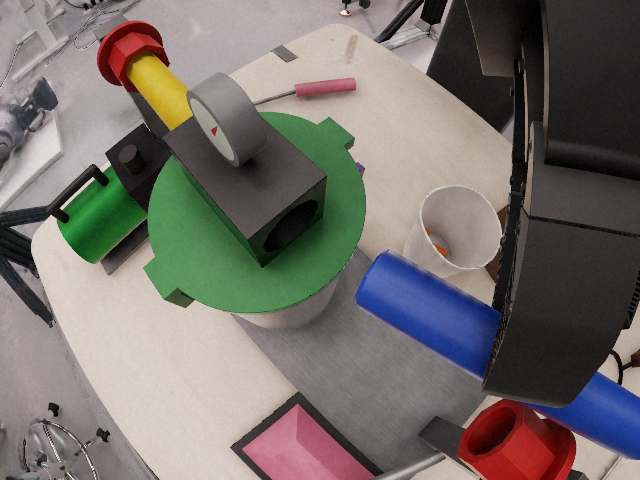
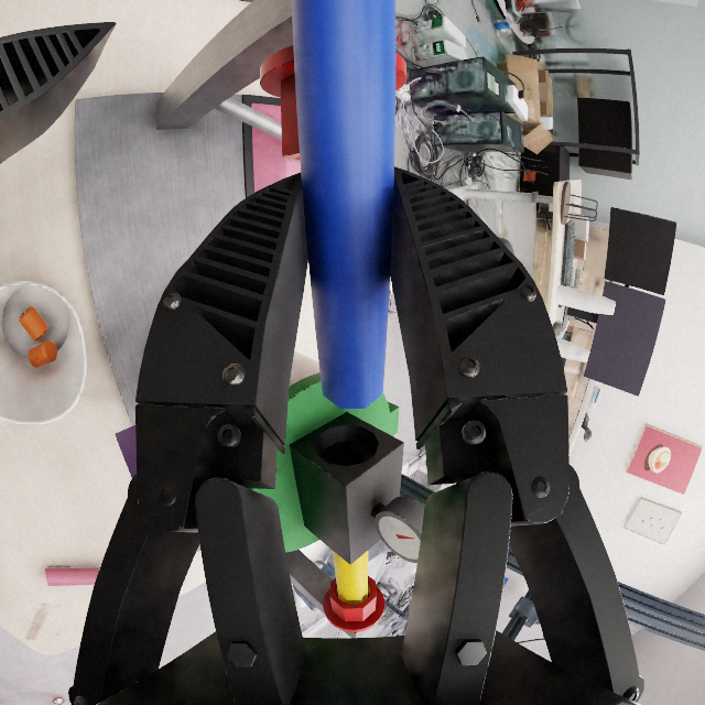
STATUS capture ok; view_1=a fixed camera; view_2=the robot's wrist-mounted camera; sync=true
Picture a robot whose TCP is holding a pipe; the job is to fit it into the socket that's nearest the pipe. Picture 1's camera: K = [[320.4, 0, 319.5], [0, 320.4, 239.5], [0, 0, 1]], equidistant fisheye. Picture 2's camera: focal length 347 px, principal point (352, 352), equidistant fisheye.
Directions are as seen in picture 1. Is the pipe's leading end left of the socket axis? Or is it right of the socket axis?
right

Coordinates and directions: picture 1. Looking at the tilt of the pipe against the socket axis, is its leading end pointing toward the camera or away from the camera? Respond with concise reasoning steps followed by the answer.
If it were straight, the pipe would be seen about 88° from end-on
It's seen about 80° from end-on
Its back end leans 88 - 80 = 8° toward the camera, so its leading end points away from the camera
Answer: away

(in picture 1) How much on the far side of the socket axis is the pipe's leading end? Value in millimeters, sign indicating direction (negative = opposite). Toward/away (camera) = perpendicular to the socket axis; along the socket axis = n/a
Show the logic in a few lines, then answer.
Picture 1: leading end at (370, 276), socket at (291, 226)
Picture 2: leading end at (352, 388), socket at (346, 444)
Let g be the gap along the axis, d the offset away from picture 1's camera, and s the offset to the right in picture 1
s ≈ 8.2 mm
In picture 1 it looks 32.2 mm out along the axis: 0.95 g + 0.32 d - 0.01 s = 32.2
In picture 2 it looks 3.2 mm across the axis (right is positive): -0.85 d - 0.53 s = 3.2
Solving: g = 37.0 mm, d = -8.9 mm
Answer: -8.9

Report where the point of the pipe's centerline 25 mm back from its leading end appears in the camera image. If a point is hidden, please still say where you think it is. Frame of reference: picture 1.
(430, 311)

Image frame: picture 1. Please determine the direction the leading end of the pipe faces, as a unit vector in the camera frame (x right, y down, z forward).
[-0.81, -0.47, 0.36]

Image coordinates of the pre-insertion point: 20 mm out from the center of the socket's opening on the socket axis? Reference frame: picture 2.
(345, 408)

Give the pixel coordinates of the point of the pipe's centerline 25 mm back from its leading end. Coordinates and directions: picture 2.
(351, 336)

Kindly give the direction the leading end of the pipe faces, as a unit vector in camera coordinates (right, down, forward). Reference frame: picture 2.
[0.02, 0.75, 0.66]

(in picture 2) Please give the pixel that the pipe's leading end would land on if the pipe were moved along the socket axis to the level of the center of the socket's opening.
(354, 460)

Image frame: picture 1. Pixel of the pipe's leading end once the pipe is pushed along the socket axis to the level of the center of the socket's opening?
(300, 206)

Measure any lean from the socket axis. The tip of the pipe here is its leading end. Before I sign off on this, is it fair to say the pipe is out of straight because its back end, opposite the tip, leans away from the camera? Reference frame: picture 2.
No

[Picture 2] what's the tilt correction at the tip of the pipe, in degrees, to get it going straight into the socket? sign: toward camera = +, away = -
+16°
